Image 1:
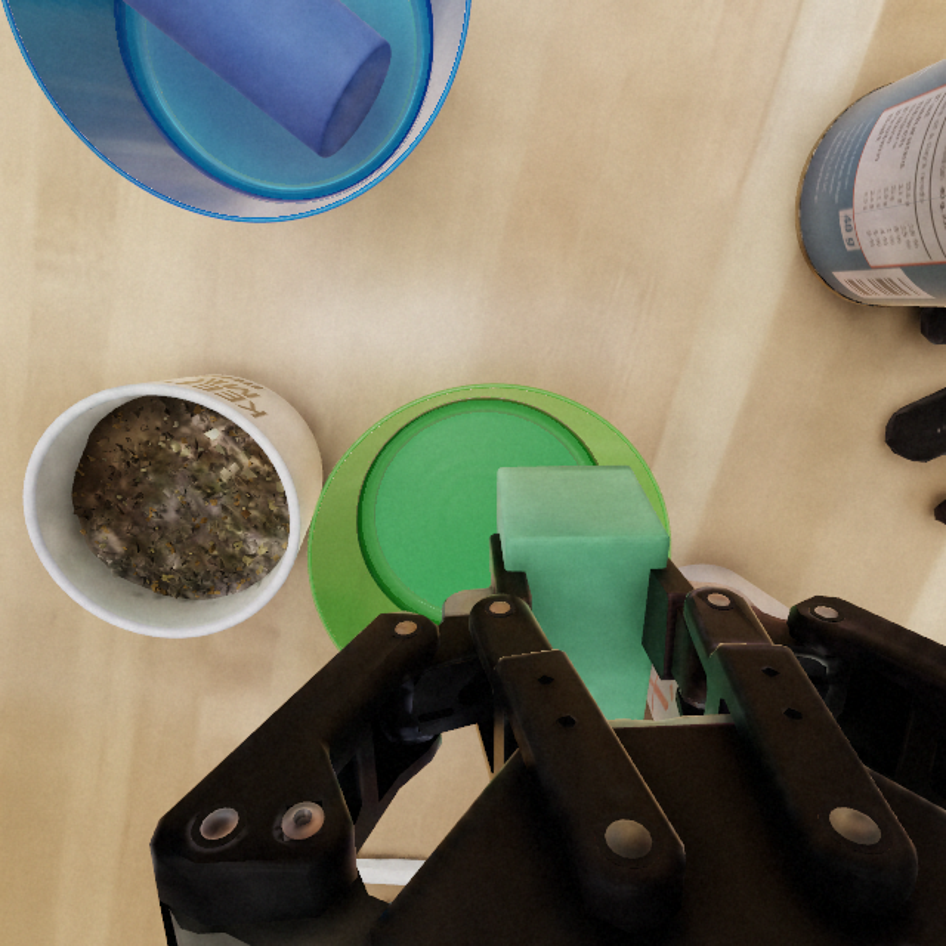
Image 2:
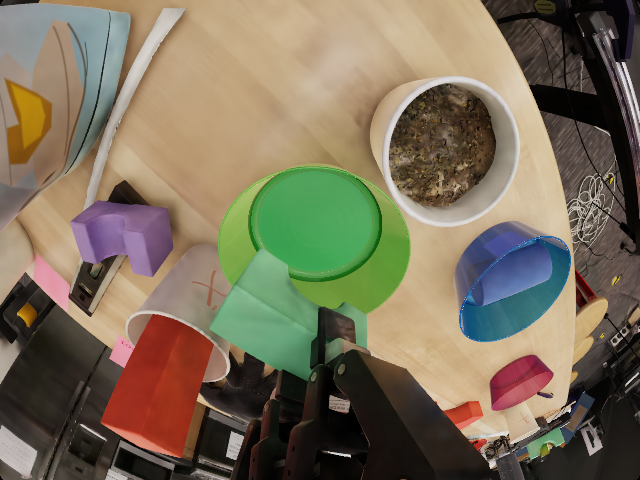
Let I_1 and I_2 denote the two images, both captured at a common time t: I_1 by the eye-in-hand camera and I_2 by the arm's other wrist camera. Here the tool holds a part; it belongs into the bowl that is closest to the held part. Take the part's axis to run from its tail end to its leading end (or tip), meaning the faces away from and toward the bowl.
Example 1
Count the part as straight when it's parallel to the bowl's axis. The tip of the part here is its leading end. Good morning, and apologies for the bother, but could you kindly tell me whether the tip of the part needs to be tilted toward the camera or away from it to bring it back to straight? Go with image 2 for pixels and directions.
Toward
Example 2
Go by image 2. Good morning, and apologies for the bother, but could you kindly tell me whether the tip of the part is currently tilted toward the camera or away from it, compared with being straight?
Away
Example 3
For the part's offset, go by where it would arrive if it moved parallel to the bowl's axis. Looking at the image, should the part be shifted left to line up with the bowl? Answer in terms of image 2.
No
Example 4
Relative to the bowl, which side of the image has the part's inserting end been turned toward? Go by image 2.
Right
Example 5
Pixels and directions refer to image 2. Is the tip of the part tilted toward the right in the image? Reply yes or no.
yes
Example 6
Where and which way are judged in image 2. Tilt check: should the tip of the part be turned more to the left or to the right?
left
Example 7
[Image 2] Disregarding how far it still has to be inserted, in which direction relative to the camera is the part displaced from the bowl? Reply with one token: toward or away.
away
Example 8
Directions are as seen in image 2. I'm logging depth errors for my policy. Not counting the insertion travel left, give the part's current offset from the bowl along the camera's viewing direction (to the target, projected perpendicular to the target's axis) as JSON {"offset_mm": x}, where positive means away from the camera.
{"offset_mm": 18}
